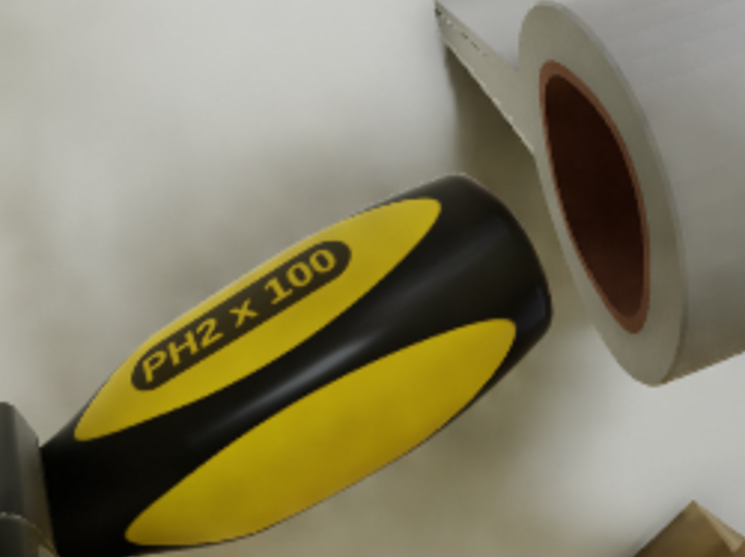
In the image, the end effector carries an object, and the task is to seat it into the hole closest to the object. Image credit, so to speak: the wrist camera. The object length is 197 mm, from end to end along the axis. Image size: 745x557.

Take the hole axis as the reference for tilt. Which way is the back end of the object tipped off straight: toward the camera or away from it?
The back end is tipped toward the camera.
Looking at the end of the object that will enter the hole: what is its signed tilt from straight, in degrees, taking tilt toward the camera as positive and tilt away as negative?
-5°
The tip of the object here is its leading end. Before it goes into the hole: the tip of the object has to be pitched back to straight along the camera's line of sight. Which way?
Toward the lens
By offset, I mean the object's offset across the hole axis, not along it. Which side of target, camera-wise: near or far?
Near.
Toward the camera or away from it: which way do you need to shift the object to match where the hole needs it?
Away
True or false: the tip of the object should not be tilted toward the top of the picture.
True
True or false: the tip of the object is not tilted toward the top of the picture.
False
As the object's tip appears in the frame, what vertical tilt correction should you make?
Tip tilted down
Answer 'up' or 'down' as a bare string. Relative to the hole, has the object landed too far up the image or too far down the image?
down
